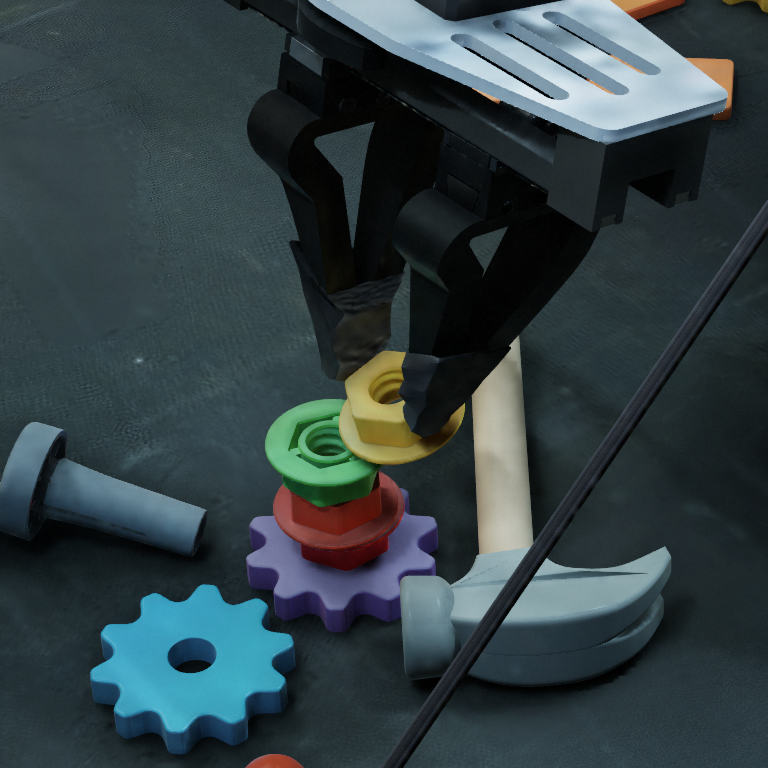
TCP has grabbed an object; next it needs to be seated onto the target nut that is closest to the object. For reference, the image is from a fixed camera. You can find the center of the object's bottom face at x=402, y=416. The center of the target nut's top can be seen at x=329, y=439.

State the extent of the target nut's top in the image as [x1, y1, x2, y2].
[264, 397, 393, 483]
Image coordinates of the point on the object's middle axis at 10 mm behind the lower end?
x=393, y=392
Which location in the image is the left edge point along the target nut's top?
x=264, y=443
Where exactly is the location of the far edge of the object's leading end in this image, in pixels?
x=397, y=370
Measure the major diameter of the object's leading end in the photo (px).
129 px
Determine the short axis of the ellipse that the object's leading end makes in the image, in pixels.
93 px
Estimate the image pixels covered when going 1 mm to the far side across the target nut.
2.5
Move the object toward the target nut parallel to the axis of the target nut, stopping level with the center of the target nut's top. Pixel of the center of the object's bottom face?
x=403, y=435
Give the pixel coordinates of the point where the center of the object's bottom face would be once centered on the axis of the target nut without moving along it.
x=327, y=421
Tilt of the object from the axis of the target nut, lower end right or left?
Right
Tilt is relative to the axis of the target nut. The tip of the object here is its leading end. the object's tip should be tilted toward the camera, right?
yes
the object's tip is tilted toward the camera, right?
no
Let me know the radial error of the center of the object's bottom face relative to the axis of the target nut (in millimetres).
19.9 mm
